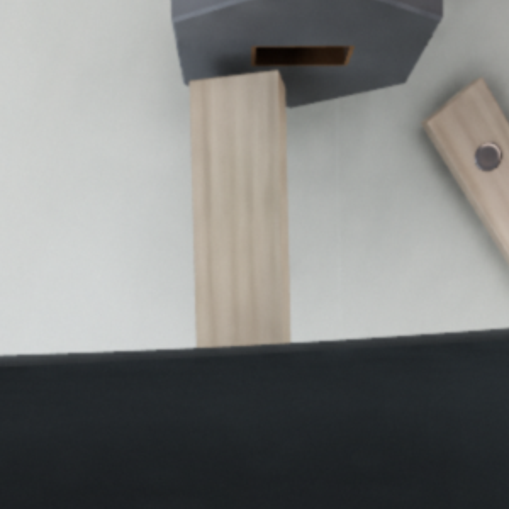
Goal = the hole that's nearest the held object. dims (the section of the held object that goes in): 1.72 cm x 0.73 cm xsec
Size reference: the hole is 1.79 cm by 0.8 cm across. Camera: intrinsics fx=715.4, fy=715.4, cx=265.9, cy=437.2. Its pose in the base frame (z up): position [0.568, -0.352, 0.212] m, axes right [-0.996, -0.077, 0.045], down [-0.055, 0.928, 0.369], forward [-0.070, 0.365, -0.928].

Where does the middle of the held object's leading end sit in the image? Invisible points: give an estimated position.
(237,82)
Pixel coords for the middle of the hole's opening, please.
(301,56)
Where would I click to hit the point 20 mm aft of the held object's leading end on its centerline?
(240,189)
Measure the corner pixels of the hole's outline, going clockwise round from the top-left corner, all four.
(255,47), (350,46), (344,64), (254,65)
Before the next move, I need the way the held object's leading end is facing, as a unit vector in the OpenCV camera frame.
[-0.03, -1.00, -0.03]
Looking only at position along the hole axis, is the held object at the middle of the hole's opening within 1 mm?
no
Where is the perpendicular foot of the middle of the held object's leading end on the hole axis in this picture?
(301,89)
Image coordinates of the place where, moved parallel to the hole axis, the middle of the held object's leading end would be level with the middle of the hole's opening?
(236,48)
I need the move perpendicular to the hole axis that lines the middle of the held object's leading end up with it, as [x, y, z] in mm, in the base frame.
[-12.6, -0.1, -3.5]
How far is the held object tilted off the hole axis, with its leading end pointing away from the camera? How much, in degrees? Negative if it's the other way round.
3
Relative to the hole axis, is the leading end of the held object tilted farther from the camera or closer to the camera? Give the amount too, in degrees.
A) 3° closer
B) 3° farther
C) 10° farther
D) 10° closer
B
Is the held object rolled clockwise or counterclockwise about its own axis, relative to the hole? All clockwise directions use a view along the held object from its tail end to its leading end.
counterclockwise
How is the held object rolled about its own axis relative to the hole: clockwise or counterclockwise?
counterclockwise
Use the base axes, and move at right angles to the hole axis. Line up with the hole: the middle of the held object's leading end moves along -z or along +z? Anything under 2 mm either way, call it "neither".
-z
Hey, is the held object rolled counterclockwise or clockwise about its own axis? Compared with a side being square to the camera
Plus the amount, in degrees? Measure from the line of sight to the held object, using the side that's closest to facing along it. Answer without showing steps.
13° counterclockwise
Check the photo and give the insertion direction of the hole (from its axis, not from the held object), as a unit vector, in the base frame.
[0.08, -0.95, -0.29]
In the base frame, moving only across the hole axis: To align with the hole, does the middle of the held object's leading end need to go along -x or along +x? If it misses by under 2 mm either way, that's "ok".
-x
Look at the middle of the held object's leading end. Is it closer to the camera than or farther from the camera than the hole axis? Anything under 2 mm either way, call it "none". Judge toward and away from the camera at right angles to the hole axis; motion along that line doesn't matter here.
closer
